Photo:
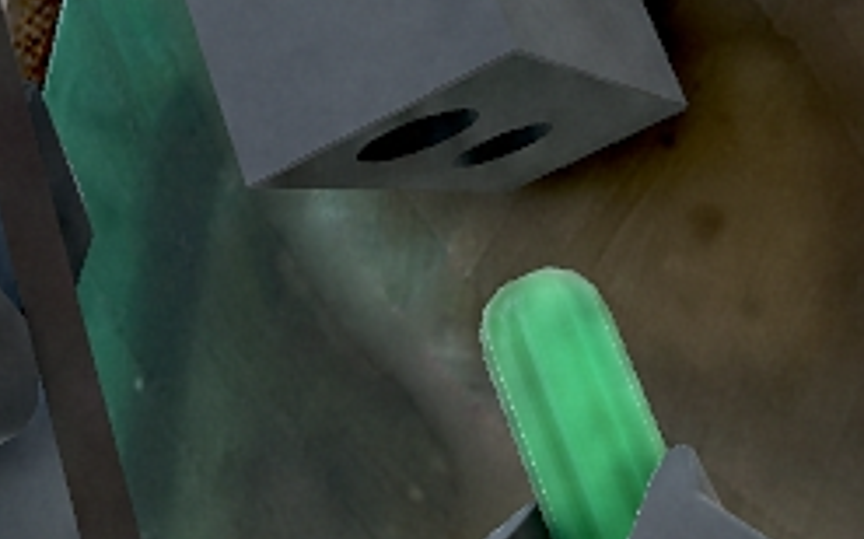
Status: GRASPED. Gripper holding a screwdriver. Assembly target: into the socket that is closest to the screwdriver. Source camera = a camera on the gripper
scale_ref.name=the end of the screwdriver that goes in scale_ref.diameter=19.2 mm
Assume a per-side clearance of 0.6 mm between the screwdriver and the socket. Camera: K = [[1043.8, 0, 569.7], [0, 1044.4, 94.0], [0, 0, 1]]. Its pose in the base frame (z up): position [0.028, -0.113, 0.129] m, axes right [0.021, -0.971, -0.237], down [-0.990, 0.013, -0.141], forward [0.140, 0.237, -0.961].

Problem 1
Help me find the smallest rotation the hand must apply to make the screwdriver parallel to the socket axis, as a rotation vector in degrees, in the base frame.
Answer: [1, -1, -1]

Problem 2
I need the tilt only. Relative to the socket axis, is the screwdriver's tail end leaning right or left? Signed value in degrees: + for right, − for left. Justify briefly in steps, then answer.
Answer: Leading end at [524, 276]
30 mm back along its center line: [602, 473]
If it were straight, that would be at [599, 473]
The difference has a component of 1.8 px right
At about 7.06 px/mm, that's 1.8 / 7.06 = 0.3 mm
Its tail end leans asin(0.3 / 30) = 1° that way, so its leading end points left
Answer: 1

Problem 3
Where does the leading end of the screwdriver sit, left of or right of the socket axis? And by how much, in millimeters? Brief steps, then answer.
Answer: Leading end at [524, 276], socket at [418, 136]
Gap along the axis ≈ 27.2 mm
Pushed straight in, it lands at [461, 111]
Its miss has a component of 48.6 px right
Scale that way ≈ 6.41 px/mm
Offset = 48.6 / 6.41 = 7.6 mm
Answer: right, 7.6 mm

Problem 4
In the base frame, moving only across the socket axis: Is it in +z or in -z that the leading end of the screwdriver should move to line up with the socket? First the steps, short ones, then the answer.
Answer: Move right ≈ -7.6 mm, along [0.38, -0.88, -0.29]
Move away from the camera ≈ 5.7 mm, along [-0.12, 0.27, -0.96]
z: -7.6 × -0.29 + 5.7 × -0.96 = -3.3 mm
Answer: -z

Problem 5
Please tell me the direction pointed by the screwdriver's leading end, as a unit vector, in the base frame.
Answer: [0.91, 0.42, -0.03]

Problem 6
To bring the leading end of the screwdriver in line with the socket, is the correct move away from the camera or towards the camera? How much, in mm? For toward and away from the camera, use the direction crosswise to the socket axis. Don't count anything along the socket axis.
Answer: Hard to tell from this view: somewhere between 3.0 mm towards and 7.0 mm away. I'd look again from closer, or from another side.

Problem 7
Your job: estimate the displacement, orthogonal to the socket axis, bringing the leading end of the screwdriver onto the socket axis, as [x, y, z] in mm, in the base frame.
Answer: [-3.6, 8.2, -3.3]
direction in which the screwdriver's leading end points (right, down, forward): [-0.38, -0.89, 0.25]
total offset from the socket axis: 9.5 mm
